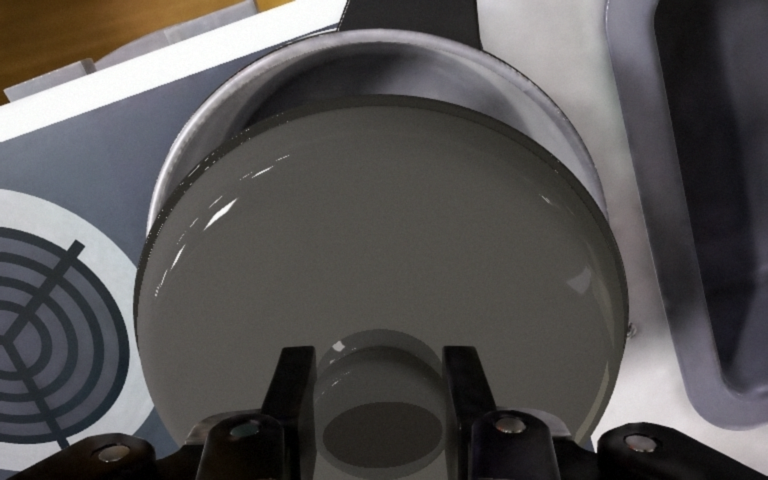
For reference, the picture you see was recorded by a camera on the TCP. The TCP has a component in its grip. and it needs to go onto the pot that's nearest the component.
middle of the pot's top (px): (379, 272)
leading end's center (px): (380, 334)
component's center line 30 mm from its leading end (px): (380, 411)
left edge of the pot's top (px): (145, 275)
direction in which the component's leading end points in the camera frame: [0.00, -0.41, 0.91]
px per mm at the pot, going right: 3.7
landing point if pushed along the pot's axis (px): (380, 307)
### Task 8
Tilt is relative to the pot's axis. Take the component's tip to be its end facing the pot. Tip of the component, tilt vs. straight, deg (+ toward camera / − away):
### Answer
5°
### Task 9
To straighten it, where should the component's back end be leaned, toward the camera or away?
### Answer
It should be leaned toward the camera.
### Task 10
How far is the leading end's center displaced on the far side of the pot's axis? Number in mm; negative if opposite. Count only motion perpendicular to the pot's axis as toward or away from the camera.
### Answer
10
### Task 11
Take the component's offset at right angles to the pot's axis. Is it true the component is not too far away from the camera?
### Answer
No
